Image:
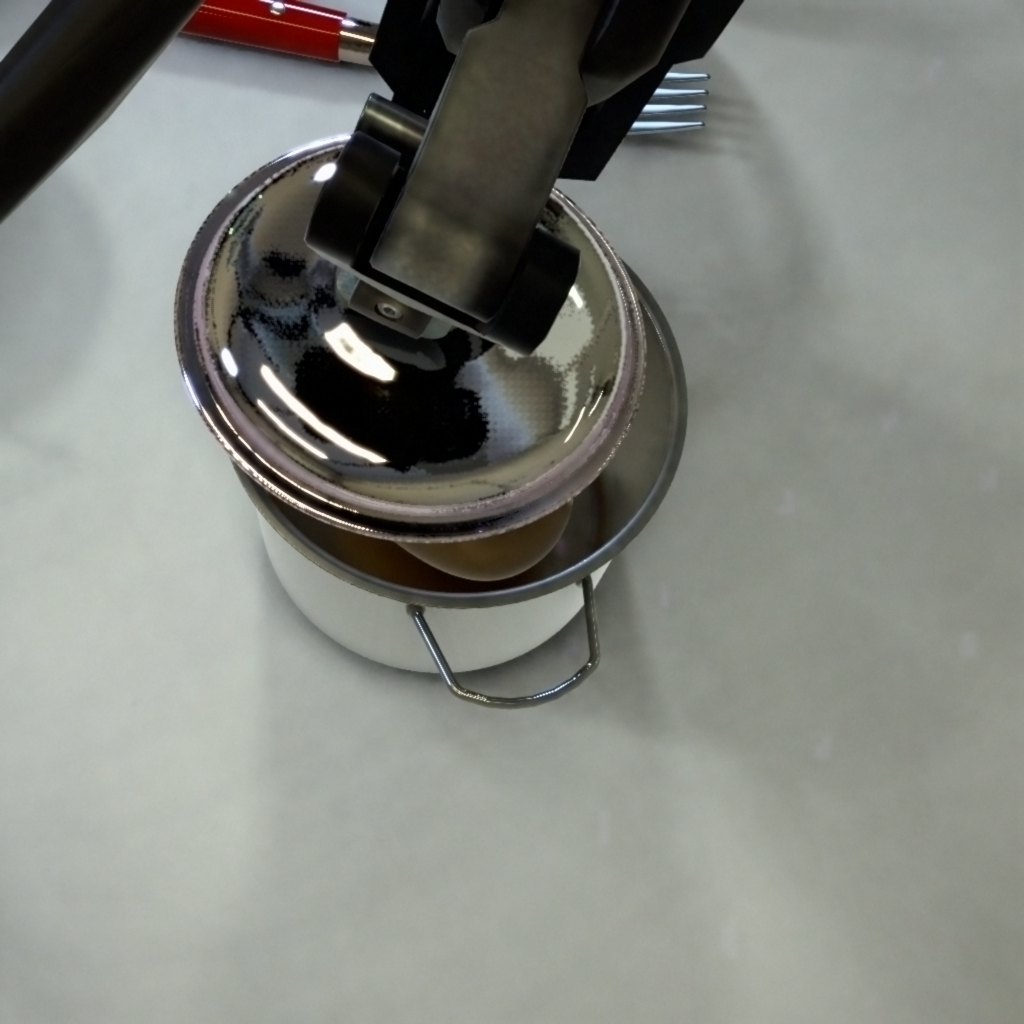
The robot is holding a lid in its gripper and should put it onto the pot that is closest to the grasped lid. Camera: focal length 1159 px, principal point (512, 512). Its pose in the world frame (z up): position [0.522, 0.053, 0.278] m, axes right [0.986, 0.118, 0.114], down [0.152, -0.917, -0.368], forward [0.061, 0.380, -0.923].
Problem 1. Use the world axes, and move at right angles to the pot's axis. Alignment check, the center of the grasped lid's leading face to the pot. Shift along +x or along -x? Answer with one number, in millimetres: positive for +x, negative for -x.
9.6
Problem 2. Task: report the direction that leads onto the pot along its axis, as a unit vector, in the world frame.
[0.00, 0.00, -1.00]
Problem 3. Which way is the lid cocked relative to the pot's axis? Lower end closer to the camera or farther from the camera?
closer
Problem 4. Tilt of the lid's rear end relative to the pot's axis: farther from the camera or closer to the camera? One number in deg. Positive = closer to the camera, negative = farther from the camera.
-2
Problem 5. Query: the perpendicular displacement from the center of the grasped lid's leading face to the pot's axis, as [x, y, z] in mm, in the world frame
[9.6, -8.8, 0.0]
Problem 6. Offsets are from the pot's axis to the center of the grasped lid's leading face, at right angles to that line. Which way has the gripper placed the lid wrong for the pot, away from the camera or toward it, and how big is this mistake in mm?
Away from the camera, 9.2 mm.
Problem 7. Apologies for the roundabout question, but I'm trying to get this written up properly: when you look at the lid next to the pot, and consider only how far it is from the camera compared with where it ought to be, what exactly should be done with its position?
Move it closer to the camera
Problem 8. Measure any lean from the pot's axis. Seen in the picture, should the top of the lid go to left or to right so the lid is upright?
left
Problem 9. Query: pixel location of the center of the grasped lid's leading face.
(419, 323)
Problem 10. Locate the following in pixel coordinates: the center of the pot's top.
(457, 382)
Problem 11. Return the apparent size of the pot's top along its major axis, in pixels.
470 px
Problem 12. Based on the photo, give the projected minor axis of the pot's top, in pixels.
417 px
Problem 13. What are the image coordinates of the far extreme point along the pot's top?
(477, 189)
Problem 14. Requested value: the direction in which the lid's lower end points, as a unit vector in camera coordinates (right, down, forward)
[-0.20, 0.38, 0.90]
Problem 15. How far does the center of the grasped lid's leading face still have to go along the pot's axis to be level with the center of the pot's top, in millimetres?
6.0 mm
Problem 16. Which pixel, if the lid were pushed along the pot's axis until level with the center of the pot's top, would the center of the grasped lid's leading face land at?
(417, 338)
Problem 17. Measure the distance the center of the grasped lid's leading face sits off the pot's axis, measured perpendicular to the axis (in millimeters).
13.0 mm
